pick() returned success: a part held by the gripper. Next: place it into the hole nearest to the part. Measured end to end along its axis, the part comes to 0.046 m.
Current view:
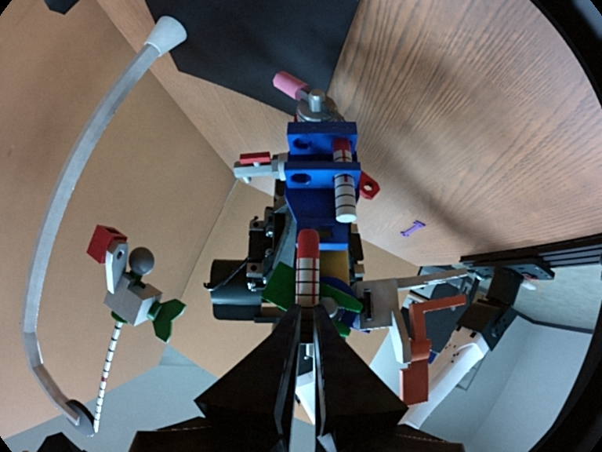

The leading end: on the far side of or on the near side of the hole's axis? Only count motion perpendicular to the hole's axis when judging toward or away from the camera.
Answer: Near side
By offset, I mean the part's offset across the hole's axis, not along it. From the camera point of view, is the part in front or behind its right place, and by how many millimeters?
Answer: In front, 4.5 mm
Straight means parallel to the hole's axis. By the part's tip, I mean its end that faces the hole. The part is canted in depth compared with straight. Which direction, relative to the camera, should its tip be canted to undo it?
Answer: Away from the camera
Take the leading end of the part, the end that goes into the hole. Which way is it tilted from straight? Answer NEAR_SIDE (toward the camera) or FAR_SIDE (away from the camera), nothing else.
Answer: NEAR_SIDE
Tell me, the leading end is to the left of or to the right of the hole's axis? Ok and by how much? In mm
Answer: Right, 3.7 mm
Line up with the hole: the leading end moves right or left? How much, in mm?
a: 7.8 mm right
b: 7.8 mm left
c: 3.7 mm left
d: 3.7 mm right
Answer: c
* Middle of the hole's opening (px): (301, 178)
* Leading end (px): (308, 230)
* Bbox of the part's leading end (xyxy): [299, 228, 317, 233]
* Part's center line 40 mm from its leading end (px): (306, 328)
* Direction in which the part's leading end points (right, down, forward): [0.02, -0.97, 0.26]
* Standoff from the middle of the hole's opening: 27.2 mm
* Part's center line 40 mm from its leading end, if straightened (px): (306, 328)
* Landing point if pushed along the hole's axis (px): (309, 174)
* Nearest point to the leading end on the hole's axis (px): (299, 233)
